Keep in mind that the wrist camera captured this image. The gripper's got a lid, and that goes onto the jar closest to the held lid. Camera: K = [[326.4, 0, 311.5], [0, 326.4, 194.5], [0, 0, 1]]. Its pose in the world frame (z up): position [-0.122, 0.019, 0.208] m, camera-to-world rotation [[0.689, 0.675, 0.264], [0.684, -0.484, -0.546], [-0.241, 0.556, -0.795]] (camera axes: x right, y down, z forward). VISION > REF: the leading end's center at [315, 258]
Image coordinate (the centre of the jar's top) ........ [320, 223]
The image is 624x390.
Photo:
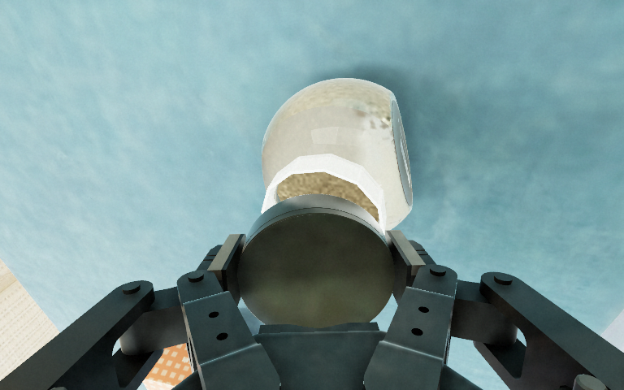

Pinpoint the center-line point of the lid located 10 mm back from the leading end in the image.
[316, 272]
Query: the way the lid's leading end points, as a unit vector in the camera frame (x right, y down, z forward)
[-0.01, -0.43, 0.90]
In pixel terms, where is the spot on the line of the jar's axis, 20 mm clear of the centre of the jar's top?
[310, 253]
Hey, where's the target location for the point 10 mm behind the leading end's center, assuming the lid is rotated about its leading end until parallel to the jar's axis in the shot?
[310, 274]
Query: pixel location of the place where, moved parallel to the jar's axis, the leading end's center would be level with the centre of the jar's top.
[321, 241]
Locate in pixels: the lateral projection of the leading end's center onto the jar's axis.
[315, 239]
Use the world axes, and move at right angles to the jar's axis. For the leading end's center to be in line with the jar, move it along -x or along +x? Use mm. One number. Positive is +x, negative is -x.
-8.2
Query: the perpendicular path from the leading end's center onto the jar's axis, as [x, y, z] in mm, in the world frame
[-8.2, 7.8, 0.0]
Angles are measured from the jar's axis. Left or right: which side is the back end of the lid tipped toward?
Right
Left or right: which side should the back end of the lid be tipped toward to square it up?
Left
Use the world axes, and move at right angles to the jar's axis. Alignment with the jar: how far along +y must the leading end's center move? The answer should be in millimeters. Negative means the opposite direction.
7.8
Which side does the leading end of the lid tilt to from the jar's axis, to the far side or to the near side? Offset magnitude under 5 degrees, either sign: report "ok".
far side
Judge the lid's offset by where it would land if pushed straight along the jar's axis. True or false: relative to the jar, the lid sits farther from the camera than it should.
True
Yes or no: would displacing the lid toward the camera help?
Yes
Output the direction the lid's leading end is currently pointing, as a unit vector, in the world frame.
[-0.06, -0.29, -0.95]
